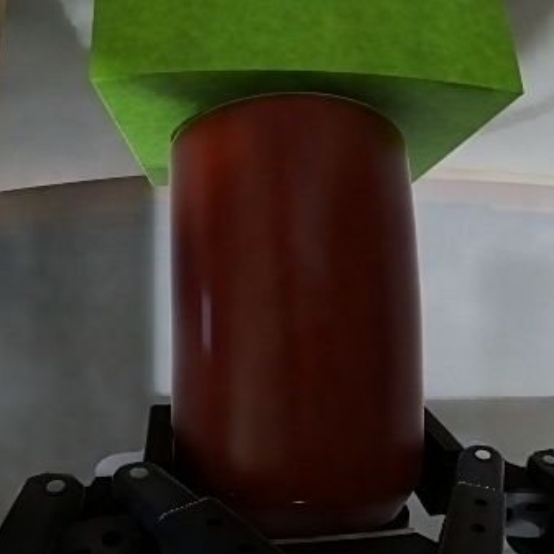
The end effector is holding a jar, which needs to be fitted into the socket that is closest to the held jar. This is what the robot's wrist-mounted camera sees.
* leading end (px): [287, 143]
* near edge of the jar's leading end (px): [283, 88]
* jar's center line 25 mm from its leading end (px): [292, 221]
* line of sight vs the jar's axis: 65.9 deg
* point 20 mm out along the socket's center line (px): [286, 200]
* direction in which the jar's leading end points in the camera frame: [-0.01, -1.00, 0.05]
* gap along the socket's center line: 5.6 mm
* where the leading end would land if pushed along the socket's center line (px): [286, 127]
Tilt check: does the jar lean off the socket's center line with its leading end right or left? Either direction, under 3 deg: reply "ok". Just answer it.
ok
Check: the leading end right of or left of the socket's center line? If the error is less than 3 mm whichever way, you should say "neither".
neither
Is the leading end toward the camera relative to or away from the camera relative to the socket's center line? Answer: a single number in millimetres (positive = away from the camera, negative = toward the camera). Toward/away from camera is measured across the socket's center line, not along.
-15.2
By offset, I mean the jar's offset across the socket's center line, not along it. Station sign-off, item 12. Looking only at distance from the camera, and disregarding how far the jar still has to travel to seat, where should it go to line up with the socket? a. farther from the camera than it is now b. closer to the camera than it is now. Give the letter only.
a
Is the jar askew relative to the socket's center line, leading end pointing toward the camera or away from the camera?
away
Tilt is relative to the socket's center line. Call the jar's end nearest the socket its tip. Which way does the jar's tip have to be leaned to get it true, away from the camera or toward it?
Toward
